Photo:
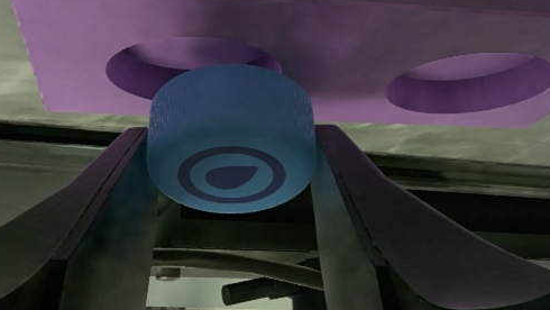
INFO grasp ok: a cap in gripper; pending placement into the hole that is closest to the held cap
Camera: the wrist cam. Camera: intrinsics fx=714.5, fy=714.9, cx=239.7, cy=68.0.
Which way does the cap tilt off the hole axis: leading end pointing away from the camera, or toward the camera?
Away

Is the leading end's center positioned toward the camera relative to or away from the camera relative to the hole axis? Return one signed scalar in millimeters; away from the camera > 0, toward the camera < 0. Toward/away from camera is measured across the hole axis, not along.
5

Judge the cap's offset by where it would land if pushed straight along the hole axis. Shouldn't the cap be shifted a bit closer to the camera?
Yes
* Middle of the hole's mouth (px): (194, 74)
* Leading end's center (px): (231, 116)
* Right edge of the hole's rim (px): (281, 74)
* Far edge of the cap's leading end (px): (229, 161)
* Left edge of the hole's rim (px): (106, 74)
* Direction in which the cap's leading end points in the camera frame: [-0.01, -0.76, 0.64]
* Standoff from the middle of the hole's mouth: 7 mm
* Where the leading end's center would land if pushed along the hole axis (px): (231, 83)
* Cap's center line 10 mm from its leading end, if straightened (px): (232, 164)
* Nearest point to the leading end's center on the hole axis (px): (193, 108)
